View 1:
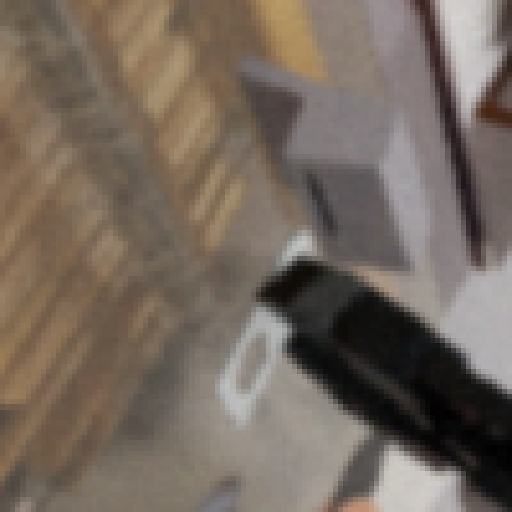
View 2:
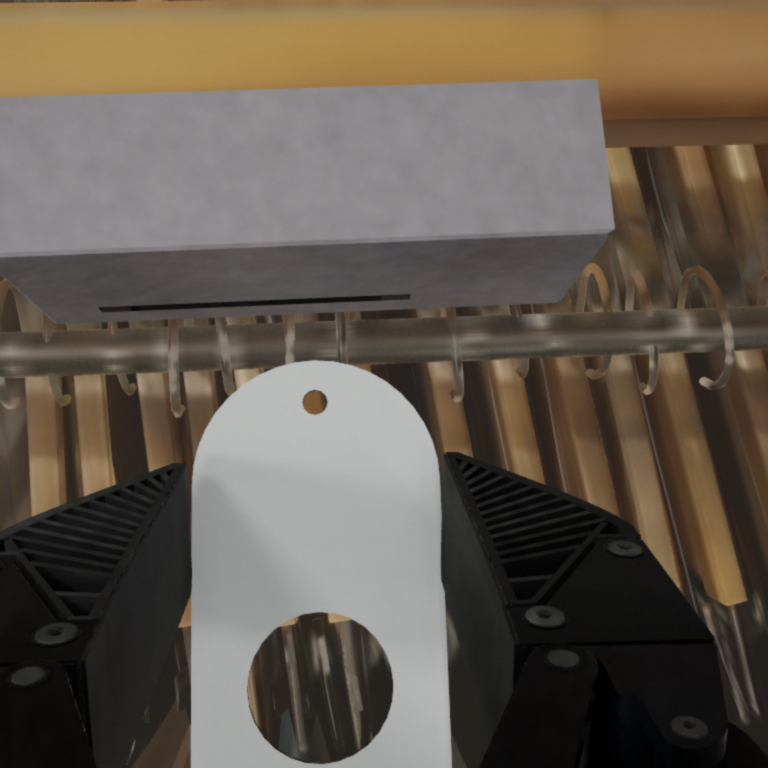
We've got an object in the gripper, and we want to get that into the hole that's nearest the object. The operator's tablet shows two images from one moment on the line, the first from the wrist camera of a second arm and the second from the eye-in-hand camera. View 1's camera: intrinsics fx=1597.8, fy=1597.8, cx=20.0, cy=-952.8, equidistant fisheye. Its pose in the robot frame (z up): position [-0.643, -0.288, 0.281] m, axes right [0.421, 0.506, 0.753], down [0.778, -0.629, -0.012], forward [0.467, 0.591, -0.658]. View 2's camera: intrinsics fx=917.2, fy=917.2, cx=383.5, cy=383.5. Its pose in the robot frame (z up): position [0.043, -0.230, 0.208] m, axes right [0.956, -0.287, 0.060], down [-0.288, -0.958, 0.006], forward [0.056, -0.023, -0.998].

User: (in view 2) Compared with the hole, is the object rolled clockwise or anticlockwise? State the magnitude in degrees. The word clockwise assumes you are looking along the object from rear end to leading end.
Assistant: 0 degrees
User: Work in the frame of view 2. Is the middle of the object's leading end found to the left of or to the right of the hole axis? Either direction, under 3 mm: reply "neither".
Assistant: Right
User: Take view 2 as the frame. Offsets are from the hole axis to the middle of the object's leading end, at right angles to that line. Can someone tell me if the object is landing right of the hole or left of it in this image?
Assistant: It's landing right of it.
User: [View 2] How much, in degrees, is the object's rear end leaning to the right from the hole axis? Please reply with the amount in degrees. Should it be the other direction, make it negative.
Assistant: -1
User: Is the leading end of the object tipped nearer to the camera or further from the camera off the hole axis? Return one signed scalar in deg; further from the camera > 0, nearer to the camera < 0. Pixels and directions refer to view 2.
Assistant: -3
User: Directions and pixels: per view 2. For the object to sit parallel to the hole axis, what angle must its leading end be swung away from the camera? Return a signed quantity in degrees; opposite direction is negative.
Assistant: 3
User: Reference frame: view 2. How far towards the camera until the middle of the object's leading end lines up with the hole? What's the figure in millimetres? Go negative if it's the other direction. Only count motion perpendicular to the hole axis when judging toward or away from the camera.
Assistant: 2.3
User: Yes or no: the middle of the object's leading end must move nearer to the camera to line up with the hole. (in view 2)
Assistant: Yes
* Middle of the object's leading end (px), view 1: (310, 237)
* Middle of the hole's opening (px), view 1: (321, 204)
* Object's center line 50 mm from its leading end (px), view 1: (264, 334)
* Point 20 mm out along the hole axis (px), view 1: (306, 243)
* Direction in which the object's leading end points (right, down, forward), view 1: [0.46, -0.39, 0.80]
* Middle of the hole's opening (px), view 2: (256, 303)
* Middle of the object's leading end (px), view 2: (314, 360)
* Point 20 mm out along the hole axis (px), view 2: (259, 398)
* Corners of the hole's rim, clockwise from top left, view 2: (127, 306), (382, 295), (381, 300), (131, 310)
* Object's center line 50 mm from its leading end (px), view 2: (319, 608)
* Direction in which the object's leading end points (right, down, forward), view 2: [-0.03, -0.99, 0.17]
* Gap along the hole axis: 12.0 mm
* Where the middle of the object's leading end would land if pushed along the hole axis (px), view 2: (311, 305)
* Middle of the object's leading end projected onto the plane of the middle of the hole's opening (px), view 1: (319, 214)
